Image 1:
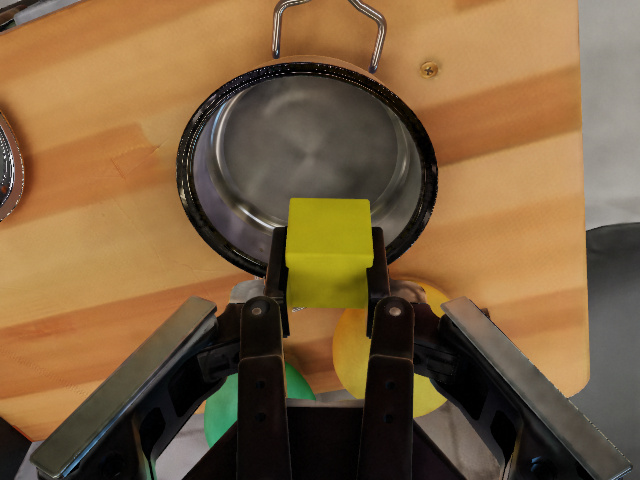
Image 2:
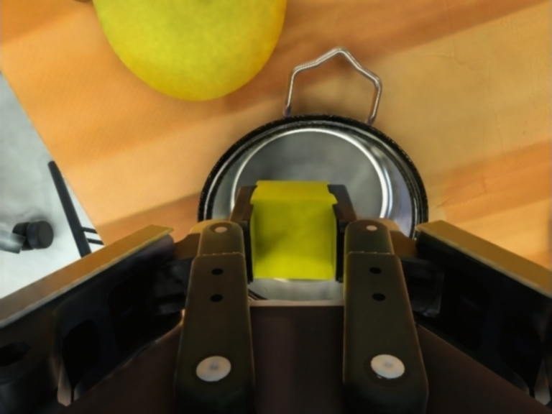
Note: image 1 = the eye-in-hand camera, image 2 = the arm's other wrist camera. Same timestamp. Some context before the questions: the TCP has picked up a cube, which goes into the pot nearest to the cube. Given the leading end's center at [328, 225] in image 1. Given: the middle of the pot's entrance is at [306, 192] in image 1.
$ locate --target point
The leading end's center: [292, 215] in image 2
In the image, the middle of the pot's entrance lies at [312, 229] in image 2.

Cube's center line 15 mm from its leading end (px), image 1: [328, 254]
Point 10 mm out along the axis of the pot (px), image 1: [304, 207]
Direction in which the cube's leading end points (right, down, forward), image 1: [0.02, -0.72, 0.70]
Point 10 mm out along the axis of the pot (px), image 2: [314, 240]
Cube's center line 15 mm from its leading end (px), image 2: [292, 227]
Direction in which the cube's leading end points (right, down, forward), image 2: [0.03, -0.28, 0.96]
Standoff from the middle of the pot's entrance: 7.1 mm
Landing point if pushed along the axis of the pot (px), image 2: [291, 208]
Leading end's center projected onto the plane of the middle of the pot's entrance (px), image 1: [329, 214]

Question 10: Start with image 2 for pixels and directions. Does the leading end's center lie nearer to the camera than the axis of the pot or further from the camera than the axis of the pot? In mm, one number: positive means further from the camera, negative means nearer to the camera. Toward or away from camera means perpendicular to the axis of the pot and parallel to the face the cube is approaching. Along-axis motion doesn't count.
-11.4

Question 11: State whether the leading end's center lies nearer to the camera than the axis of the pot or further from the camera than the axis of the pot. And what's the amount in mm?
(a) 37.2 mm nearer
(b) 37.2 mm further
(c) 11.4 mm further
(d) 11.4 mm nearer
d

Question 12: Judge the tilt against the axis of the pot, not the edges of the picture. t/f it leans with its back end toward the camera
true

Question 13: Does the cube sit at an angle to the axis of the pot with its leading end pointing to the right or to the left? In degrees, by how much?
0°

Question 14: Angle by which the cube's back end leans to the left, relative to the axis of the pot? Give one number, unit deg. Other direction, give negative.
0

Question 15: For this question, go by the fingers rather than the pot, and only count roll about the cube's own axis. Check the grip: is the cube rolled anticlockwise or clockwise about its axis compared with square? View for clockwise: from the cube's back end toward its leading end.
Clockwise
